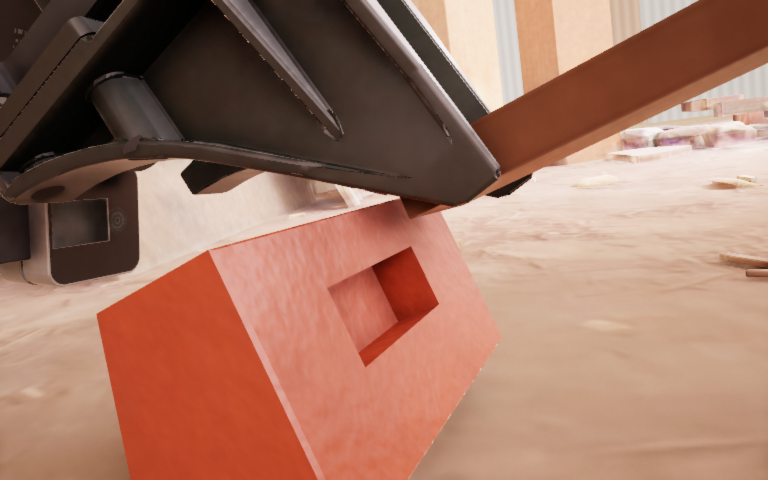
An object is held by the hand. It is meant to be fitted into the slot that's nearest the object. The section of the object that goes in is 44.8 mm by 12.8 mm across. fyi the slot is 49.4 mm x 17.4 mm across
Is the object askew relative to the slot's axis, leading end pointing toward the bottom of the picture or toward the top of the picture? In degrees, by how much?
1.1° up

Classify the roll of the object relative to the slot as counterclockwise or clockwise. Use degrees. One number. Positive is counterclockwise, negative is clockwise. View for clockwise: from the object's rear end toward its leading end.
-2.2

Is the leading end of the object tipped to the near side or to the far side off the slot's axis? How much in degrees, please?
1.1° to the near side

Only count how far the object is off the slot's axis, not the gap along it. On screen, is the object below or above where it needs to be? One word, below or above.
above

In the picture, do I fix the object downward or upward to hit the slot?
Fix it downward in the picture.

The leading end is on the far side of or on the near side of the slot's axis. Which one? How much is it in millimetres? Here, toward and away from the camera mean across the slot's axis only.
23.3 mm to the far side

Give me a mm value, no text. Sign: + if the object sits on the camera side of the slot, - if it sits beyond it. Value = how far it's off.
-23.3
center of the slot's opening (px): (391, 297)
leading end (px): (427, 190)
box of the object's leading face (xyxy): [386, 167, 459, 219]
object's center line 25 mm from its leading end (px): (515, 146)
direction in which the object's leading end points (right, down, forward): [-0.83, 0.39, 0.39]
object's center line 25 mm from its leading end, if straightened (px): (514, 145)
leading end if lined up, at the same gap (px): (434, 278)
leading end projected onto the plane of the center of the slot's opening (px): (390, 209)
